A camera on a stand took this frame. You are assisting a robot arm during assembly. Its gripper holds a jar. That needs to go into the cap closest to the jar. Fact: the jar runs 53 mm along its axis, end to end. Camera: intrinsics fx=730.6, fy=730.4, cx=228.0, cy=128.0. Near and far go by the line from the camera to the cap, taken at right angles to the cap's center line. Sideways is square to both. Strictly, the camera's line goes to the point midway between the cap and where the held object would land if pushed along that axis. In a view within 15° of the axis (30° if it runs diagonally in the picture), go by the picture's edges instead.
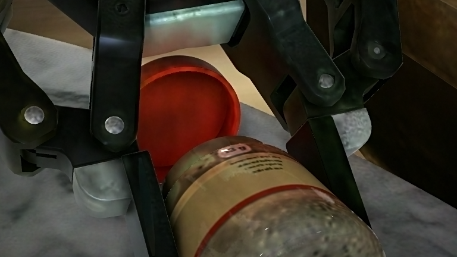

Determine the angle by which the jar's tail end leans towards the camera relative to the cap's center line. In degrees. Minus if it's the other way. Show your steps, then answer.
If it were straight, the jar would be seen about 42° from end-on
It's seen about 36° from end-on
Its tail end leans 42 - 36 = 6° closer to the camera, so its leading end points farther from the camera
Final answer: +6
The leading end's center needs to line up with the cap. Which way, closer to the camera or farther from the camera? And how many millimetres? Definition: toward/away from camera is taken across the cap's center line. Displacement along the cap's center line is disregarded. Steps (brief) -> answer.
Leading end at [223, 199], cap at [178, 128]
Gap along the axis ≈ 36.3 mm
Pushed straight in, it lands at [181, 136]
Its miss has a component of 8.6 px farther from the camera
Scale that way ≈ 2.54 px/mm
Offset = 8.6 / 2.54 = 3.4 mm
Final answer: closer, 3.4 mm
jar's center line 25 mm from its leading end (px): [258, 245]
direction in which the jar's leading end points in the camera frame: [-0.37, -0.39, 0.85]
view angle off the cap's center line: 35 degrees
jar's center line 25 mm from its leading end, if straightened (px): [259, 254]
